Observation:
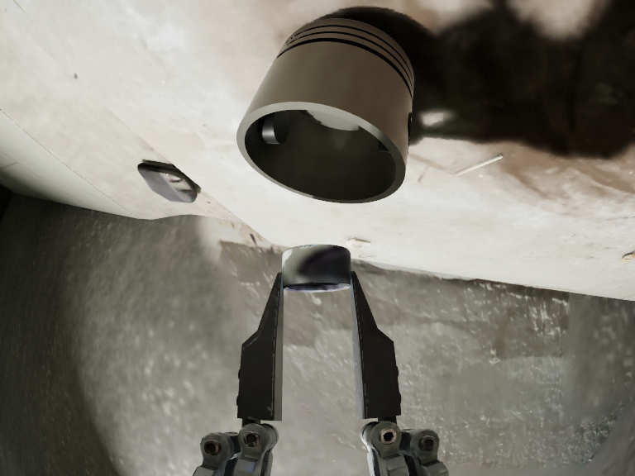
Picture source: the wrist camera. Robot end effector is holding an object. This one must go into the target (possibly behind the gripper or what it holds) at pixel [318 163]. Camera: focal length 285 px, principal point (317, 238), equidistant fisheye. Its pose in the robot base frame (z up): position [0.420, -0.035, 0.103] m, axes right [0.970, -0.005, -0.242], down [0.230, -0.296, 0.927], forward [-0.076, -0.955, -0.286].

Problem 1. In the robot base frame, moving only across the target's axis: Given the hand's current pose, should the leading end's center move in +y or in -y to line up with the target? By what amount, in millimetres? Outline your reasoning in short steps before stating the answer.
Move right ≈ -8.5 mm, along [0.99, -0.10, 0.00]
Move away from the camera ≈ -33.7 mm, along [-0.10, -0.99, 0.00]
y: -8.5 × -0.1 + -33.7 × -0.99 = 34.2 mm
Answer: +y, 34.2 mm
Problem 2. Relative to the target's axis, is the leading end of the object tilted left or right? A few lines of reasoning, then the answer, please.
Leading end at (316, 252)
10 mm back along its center line: (317, 275)
If it were straight, that would be at (310, 274)
The difference has a component of 6.1 px right
At about 2.33 px/mm, that's 6.1 / 2.33 = 2.6 mm
Its back end leans asin(2.6 / 10) = 15° that way, so its leading end points left
Answer: Left
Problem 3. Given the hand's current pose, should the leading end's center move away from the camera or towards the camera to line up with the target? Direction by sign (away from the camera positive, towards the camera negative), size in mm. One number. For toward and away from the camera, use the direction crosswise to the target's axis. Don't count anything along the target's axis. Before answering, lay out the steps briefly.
Leading end at (316, 252), target at (318, 163)
Gap along the axis ≈ 23.1 mm
Pushed straight in, it lands at (328, 205)
Its miss has a component of 37.1 px away from the camera
Scale that way ≈ 1.1 px/mm
Offset = 37.1 / 1.1 = 33.7 mm
Answer: -33.7
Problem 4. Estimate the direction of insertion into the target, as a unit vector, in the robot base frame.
[0.00, 0.00, -1.00]
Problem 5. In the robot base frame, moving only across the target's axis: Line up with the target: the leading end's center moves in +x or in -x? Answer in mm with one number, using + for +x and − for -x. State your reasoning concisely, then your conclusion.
Move right ≈ -8.5 mm, along [0.99, -0.10, 0.00]
Move away from the camera ≈ -33.7 mm, along [-0.10, -0.99, 0.00]
x: -8.5 × 0.99 + -33.7 × -0.1 = -5.0 mm
Answer: -5.0
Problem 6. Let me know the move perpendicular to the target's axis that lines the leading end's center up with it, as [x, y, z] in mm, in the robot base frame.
[-5.0, 34.4, 0.0]
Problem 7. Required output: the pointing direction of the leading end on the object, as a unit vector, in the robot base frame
[-0.26, 0.01, -0.96]
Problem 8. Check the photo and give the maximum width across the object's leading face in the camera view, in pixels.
68 px
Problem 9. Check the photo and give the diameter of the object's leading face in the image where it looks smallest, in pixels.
16 px
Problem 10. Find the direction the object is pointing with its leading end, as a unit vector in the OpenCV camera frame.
[-0.02, -0.96, 0.29]
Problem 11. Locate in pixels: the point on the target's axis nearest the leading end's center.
(300, 223)
